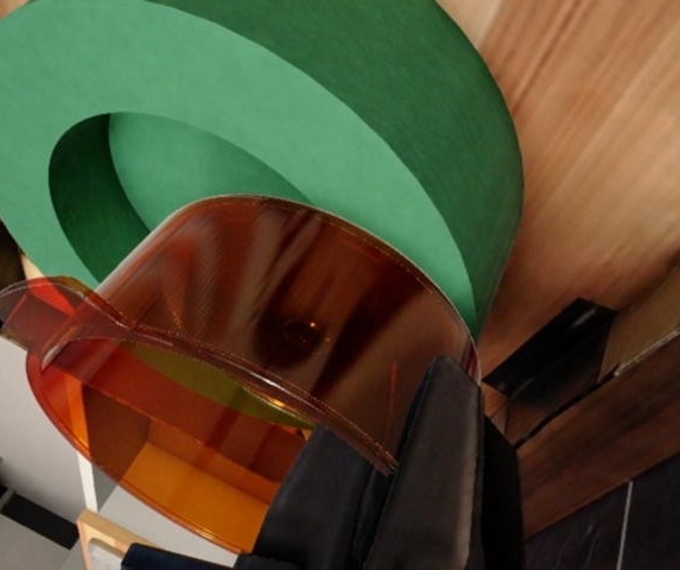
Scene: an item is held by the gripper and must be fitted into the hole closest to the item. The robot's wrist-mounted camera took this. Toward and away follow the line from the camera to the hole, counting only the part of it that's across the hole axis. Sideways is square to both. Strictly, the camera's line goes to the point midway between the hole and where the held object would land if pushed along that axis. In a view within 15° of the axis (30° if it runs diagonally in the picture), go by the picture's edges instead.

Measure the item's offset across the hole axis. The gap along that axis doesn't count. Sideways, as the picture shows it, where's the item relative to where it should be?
Too far right
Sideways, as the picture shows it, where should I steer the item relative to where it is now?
Further left
